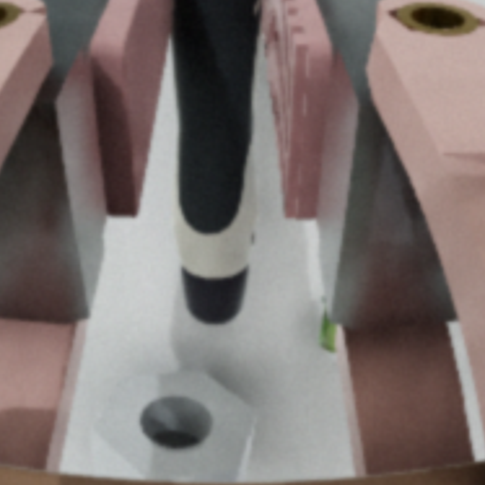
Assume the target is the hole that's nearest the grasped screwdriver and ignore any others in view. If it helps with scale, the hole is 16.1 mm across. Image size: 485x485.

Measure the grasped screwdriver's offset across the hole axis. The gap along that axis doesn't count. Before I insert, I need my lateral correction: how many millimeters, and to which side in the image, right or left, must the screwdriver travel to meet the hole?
5.8 mm, left
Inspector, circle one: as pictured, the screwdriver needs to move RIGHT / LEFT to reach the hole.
Left
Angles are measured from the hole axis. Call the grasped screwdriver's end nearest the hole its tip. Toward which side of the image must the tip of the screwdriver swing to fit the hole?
Left
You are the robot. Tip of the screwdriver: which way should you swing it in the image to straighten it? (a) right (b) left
b
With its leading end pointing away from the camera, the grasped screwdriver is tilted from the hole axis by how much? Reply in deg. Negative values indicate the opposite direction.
+1.4
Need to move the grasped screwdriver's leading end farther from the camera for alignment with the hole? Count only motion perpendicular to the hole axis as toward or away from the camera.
no
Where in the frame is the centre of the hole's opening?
[176, 421]
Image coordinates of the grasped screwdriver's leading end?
[214, 314]
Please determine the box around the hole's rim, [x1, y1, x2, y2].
[140, 395, 212, 448]
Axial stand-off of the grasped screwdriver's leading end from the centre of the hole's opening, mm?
26.2 mm
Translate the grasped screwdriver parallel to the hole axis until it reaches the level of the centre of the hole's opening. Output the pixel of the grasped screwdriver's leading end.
[205, 397]
